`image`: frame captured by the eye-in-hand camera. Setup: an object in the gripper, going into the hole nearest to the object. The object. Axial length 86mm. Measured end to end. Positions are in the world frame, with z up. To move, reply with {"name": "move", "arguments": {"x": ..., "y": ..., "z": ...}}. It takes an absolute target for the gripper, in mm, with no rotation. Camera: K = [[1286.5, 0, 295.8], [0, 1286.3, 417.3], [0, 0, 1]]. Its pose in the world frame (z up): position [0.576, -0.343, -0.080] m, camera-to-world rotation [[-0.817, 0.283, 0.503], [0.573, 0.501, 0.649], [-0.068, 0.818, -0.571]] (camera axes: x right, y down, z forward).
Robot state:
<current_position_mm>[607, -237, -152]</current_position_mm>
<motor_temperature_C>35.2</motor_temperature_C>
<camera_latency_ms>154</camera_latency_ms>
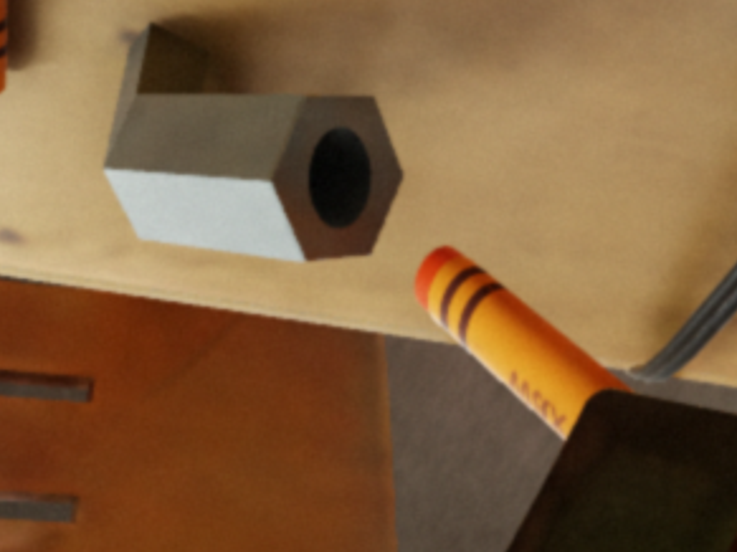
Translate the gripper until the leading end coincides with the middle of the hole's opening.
{"name": "move", "arguments": {"x": 609, "y": -255, "z": -154}}
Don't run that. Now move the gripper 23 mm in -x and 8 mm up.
{"name": "move", "arguments": {"x": 584, "y": -237, "z": -144}}
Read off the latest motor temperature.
35.2 C
